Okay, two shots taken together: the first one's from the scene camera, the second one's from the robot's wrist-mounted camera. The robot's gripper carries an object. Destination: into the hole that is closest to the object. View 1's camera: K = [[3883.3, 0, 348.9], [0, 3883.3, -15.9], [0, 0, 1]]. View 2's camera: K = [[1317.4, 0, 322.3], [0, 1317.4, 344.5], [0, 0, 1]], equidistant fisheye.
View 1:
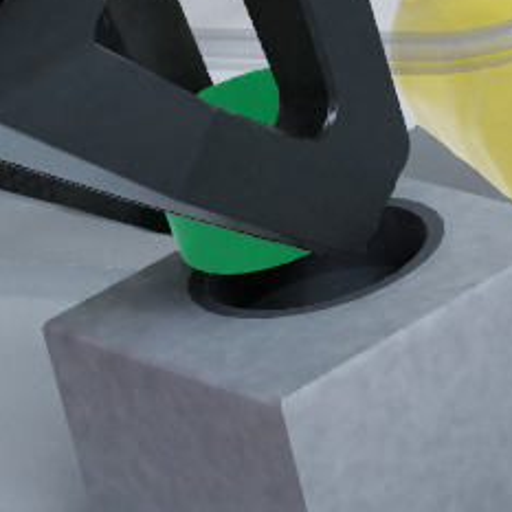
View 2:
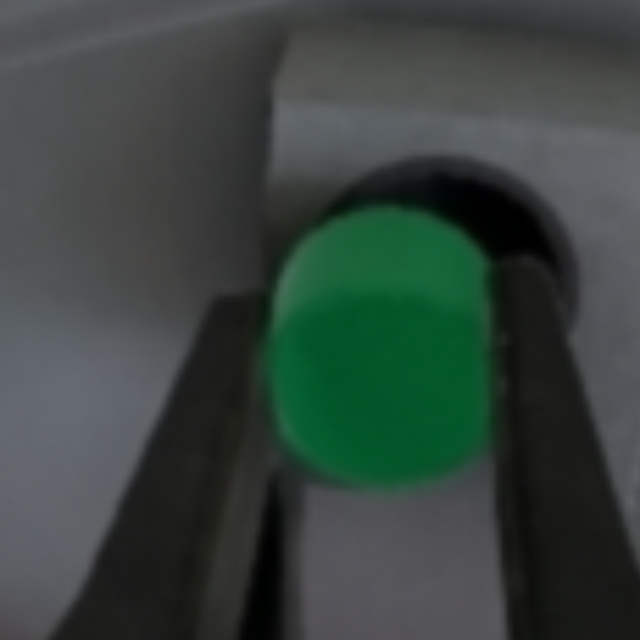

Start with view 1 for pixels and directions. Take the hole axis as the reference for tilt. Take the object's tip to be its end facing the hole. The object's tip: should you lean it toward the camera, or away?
toward
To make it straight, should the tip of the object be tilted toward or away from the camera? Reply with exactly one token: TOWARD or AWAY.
TOWARD
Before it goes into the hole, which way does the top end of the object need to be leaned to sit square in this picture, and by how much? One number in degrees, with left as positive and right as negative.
-5°
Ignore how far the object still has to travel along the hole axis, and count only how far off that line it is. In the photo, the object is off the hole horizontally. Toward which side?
The left side
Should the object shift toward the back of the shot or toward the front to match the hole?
Toward the front
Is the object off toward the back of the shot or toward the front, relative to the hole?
Toward the back
